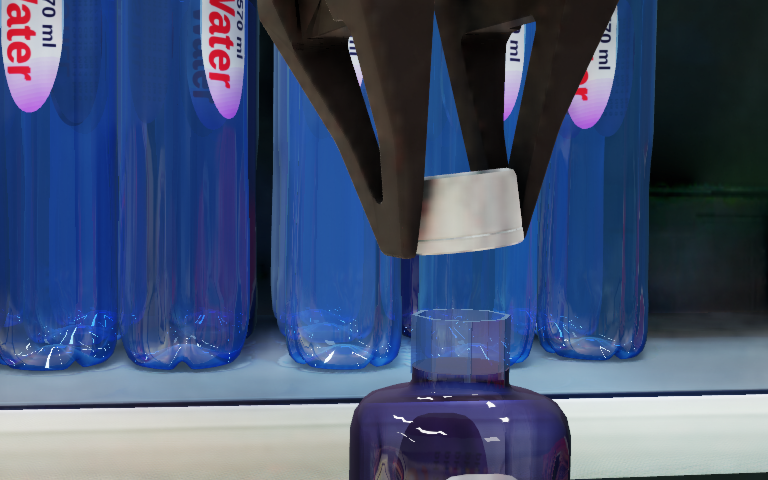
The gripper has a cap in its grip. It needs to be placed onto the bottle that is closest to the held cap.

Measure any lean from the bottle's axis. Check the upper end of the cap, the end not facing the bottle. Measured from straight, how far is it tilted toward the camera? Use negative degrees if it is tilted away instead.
2°

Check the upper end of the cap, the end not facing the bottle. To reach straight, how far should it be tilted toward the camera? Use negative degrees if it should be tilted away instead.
-2°

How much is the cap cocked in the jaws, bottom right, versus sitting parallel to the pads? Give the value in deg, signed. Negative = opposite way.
0

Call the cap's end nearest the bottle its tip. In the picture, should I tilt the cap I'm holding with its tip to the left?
Yes

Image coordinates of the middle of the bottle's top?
(461, 314)

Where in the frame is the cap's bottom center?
(463, 246)

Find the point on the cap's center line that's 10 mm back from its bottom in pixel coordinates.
(459, 209)

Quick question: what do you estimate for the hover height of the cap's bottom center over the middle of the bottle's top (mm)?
18.1

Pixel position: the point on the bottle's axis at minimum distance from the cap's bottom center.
(462, 246)

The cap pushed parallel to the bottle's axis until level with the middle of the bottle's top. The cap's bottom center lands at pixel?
(462, 314)
